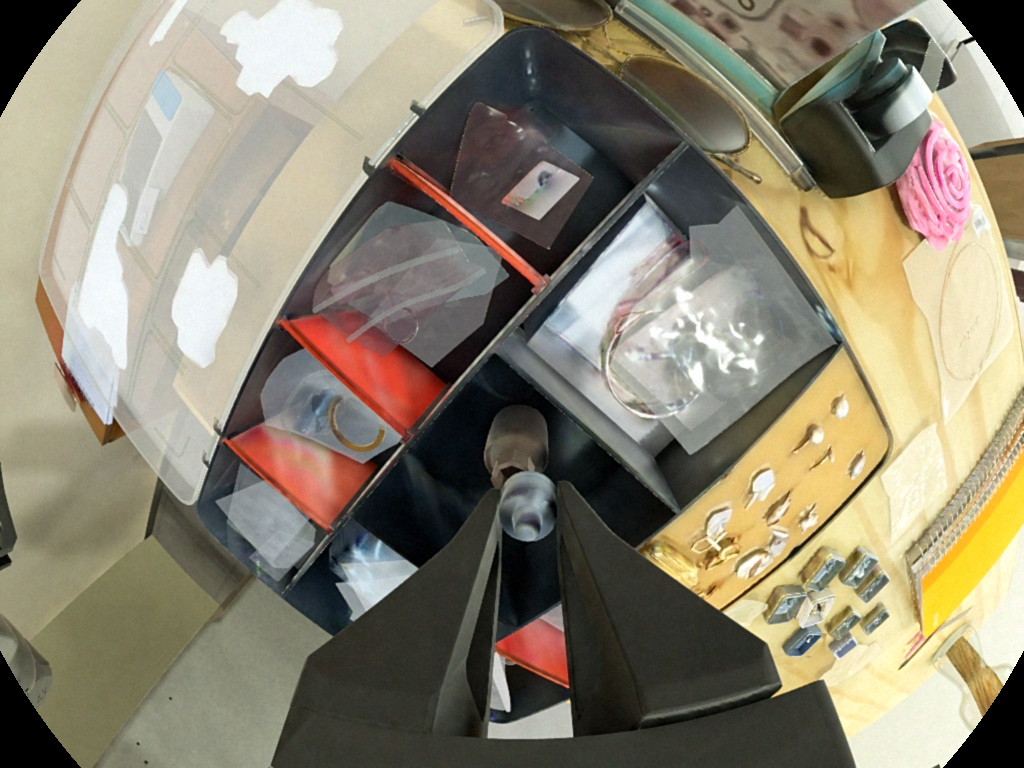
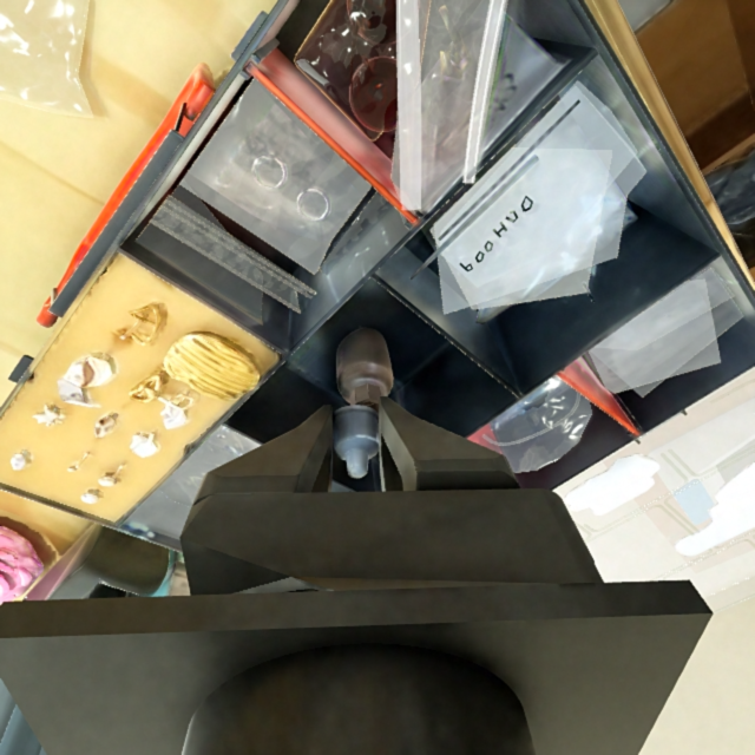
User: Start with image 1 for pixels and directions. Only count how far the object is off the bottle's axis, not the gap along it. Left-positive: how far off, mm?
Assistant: -5.9 mm

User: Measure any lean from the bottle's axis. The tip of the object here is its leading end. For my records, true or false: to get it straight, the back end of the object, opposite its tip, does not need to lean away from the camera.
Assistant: False

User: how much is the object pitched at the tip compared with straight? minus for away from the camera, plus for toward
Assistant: -11°

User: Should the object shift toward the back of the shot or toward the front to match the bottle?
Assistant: Toward the front

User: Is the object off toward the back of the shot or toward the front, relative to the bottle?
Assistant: Toward the back

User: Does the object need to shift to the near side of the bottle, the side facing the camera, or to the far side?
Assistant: near
